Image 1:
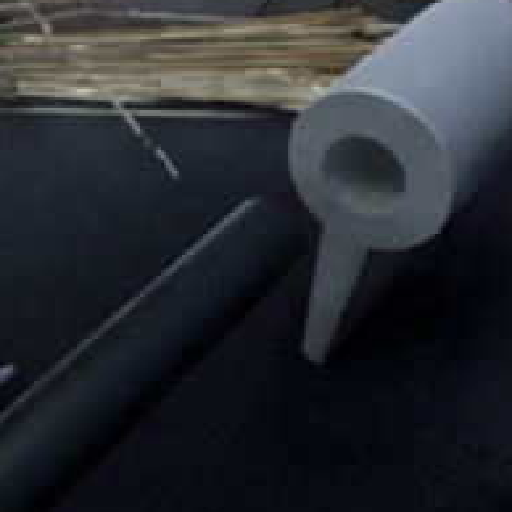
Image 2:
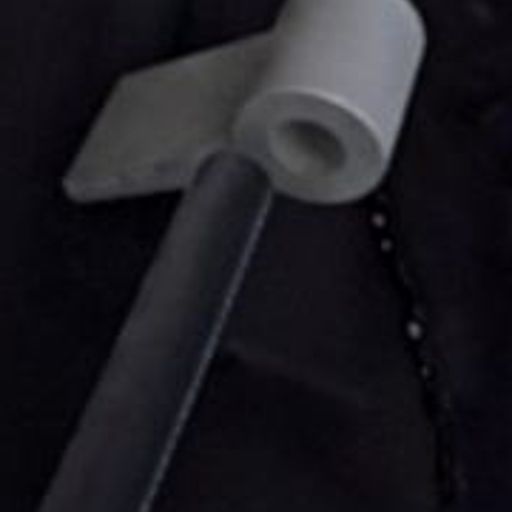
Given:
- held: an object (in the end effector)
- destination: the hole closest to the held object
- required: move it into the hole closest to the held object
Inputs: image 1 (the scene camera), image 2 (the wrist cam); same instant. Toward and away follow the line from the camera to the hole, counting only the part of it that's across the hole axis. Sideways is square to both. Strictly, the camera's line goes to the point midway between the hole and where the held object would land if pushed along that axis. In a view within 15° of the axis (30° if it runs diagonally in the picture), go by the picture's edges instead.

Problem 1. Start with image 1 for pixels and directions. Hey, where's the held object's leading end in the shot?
(273, 232)
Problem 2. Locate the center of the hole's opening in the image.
(361, 177)
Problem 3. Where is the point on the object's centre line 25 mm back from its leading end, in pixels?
(157, 339)
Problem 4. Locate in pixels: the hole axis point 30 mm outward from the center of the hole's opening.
(226, 306)
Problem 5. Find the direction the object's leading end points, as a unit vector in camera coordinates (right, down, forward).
[0.69, -0.62, 0.37]
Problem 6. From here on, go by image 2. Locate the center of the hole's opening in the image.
(307, 148)
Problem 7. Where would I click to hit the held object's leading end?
(235, 178)
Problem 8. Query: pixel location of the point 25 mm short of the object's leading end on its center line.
(184, 300)
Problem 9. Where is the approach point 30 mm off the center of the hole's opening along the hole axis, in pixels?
(253, 289)
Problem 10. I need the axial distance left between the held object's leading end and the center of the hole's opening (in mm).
11.5
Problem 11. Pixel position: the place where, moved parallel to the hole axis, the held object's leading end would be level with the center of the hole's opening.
(256, 128)
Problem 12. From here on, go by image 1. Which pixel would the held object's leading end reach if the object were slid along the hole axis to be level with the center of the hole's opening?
(317, 191)
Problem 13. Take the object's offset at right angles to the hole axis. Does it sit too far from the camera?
Yes.
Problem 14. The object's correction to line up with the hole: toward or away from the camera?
Toward
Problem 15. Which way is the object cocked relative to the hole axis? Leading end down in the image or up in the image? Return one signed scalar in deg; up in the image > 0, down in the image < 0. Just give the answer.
0
